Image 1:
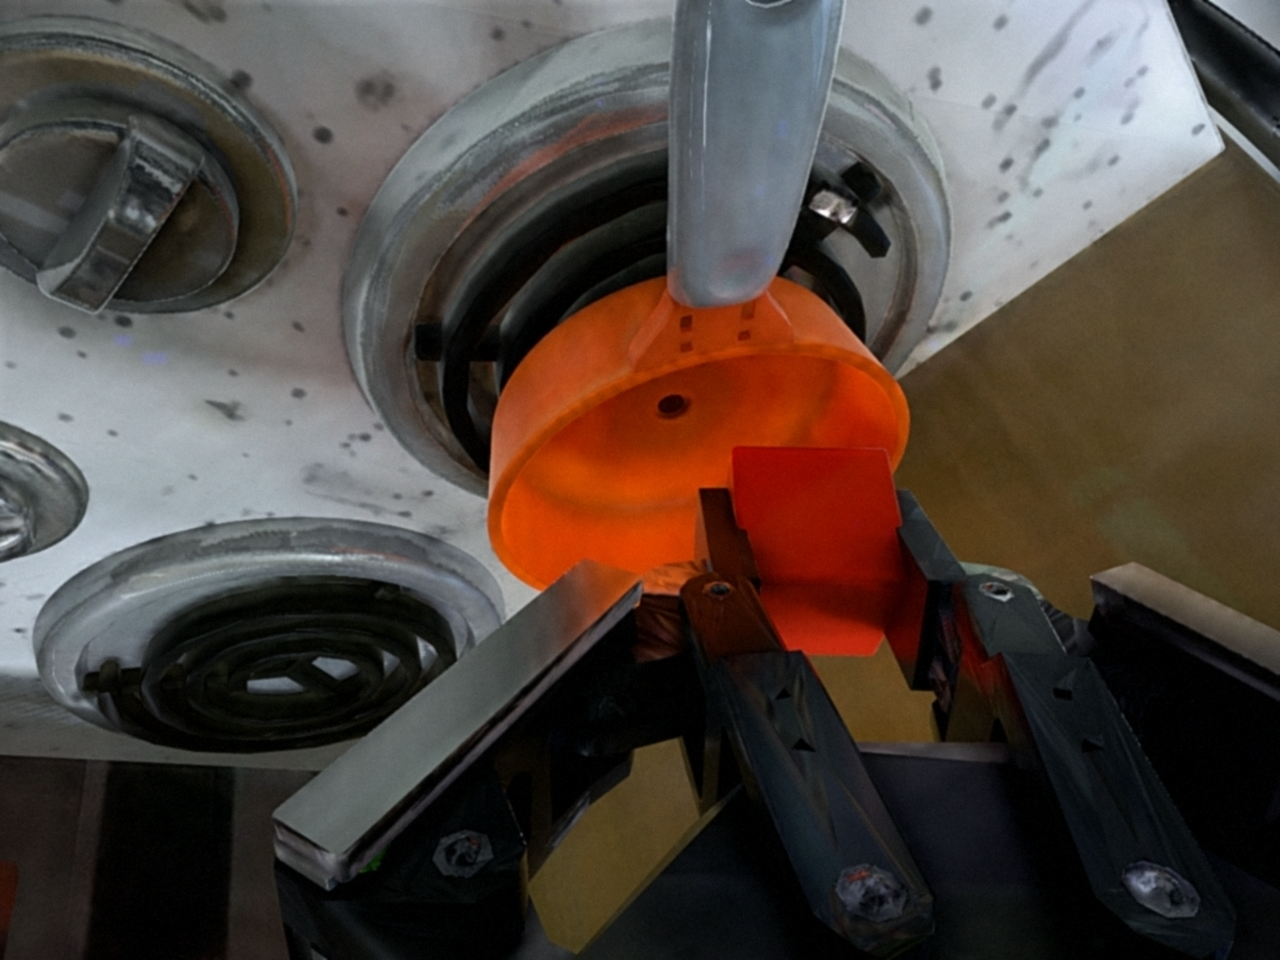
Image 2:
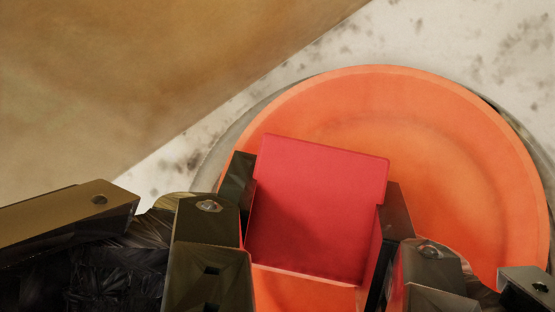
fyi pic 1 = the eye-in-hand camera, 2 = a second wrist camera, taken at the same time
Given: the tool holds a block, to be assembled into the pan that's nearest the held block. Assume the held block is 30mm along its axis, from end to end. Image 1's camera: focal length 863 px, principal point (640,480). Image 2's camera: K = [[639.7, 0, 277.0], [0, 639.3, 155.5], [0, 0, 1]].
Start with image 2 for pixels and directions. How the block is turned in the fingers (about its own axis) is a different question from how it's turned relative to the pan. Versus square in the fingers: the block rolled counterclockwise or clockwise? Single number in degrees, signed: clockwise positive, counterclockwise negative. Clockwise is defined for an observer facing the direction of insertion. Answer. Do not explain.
0

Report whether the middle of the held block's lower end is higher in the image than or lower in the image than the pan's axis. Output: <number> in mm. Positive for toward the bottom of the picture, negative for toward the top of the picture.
1.0

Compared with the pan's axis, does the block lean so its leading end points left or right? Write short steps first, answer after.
Leading end at (302,220)
20 mm back along its center line: (310,212)
If it were straight, that would be at (290,207)
The difference has a component of 19.6 px right
At about 4.23 px/mm, that's 19.6 / 4.23 = 4.6 mm
Its tail end leans asin(4.6 / 20) = 13° that way, so its leading end points left
Answer: left

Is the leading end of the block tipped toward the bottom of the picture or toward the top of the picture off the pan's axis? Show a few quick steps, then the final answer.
Leading end at (302,220)
20 mm back along its center line: (310,212)
If it were straight, that would be at (290,207)
The difference has a component of 5.4 px toward the bottom of the picture
At about 4.21 px/mm, that's 5.4 / 4.21 = 1.3 mm
Its tail end leans asin(1.3 / 20) = 4° that way, so its leading end points toward the top of the picture
Answer: up
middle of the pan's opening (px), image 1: (704,494)
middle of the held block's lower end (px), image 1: (796,489)
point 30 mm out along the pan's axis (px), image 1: (747,623)
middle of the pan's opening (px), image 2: (372,218)
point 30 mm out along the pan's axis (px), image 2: (366,196)
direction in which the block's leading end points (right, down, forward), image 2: [-0.05, 0.20, 0.98]
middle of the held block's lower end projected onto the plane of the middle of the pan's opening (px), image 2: (305,224)
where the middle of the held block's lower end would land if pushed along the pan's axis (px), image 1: (787,466)
